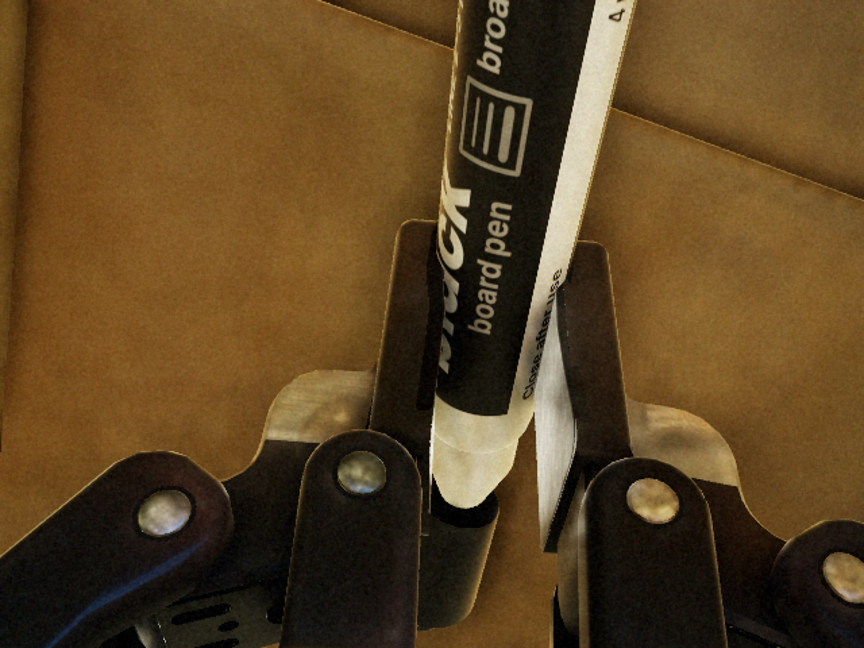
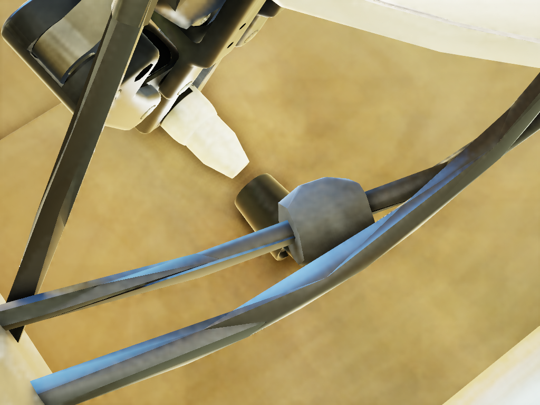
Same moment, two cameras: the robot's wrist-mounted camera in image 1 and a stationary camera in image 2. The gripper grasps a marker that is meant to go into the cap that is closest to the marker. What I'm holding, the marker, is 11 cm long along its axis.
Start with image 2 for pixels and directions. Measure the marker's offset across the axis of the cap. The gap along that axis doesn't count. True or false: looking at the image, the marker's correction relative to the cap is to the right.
False
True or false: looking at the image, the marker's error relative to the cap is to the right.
True
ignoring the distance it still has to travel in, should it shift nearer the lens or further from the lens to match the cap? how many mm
further from the lens, 4.4 mm
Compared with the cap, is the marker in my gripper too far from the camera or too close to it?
It's too close to the camera.
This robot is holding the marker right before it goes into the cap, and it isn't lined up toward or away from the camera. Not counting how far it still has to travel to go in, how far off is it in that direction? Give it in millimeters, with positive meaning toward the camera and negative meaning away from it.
+4.4 mm
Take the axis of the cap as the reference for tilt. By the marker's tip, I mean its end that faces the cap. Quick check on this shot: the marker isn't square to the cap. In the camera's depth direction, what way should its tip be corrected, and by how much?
Toward the camera, 15°
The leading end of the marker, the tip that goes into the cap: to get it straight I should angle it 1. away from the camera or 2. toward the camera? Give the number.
2
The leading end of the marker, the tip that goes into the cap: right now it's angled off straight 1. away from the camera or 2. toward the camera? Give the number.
1
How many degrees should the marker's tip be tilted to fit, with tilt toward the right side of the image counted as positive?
-2°
